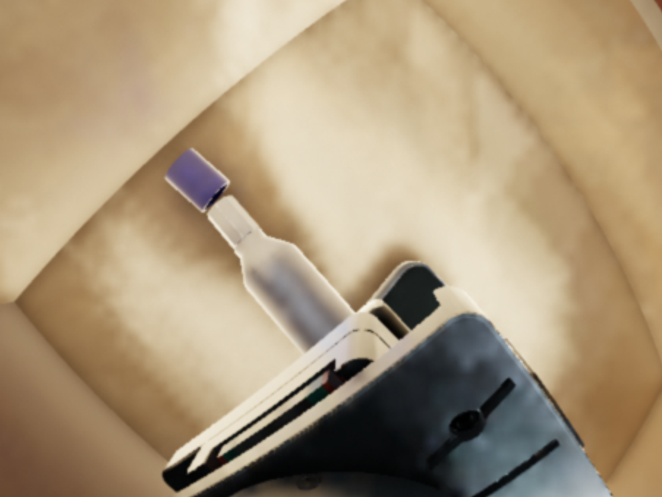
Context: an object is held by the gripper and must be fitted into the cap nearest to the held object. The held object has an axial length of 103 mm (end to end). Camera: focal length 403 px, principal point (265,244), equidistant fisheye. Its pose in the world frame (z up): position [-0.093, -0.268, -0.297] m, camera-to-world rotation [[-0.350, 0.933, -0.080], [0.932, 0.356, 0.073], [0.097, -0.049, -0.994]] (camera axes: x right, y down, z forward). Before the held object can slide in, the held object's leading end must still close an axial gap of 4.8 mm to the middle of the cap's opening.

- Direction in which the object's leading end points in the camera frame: [-0.64, -0.73, 0.22]
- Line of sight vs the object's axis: 69°
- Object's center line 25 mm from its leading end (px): (258,251)
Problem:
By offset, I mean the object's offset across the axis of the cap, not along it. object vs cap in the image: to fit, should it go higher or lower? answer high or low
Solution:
high
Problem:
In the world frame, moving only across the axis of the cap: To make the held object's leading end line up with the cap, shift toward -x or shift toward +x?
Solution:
-x
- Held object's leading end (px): (220,206)
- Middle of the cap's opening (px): (216,196)
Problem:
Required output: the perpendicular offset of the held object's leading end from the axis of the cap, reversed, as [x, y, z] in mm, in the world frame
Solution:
[-2.5, 0.9, -5.0]
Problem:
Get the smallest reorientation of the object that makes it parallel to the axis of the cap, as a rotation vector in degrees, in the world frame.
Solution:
[-13, 5, 9]
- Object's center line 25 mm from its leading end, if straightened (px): (264,246)
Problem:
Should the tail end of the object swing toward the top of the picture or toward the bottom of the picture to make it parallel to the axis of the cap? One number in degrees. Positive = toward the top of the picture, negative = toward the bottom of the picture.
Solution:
7
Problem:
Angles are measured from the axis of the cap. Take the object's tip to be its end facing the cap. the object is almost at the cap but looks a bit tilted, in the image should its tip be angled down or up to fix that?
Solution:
its tip should be angled down.
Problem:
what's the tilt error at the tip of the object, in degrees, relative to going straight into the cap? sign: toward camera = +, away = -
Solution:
-15°
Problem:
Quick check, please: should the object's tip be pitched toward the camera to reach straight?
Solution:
Yes
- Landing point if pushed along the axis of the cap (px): (211,199)
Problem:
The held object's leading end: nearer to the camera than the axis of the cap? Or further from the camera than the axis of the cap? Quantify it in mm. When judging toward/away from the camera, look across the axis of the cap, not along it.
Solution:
Unclear from this view: probably between 9.0 mm nearer and 12.0 mm further. A closer look or another angle would help.
